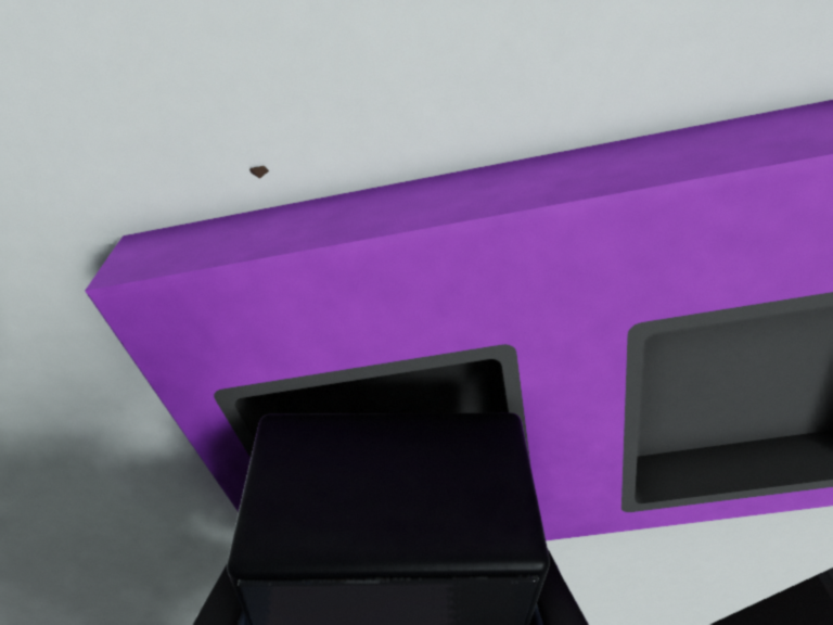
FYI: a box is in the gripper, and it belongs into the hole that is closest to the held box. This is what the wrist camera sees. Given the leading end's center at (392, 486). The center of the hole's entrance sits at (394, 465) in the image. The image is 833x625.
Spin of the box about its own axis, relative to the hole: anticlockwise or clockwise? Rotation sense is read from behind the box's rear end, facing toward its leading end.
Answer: clockwise

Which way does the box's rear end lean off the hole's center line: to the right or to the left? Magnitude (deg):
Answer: 0°

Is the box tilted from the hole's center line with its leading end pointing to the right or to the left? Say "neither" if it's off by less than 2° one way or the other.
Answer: neither

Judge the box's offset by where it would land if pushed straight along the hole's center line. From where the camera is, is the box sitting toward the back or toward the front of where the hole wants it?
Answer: back

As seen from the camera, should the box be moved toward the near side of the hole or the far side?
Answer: near

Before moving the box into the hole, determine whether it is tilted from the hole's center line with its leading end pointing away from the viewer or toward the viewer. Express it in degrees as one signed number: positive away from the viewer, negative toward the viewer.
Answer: -1

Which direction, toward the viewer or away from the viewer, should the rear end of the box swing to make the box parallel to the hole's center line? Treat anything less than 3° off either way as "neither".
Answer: neither

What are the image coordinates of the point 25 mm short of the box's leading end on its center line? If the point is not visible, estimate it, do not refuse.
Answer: (391, 609)

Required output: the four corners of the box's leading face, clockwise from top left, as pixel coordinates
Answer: (259, 409), (521, 408), (492, 545), (291, 547)

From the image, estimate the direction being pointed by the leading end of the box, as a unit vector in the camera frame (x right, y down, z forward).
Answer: [-0.02, -0.65, 0.76]

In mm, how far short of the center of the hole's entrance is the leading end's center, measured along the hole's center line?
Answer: 2.3 mm

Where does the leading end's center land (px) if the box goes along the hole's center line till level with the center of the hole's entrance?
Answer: (392, 477)
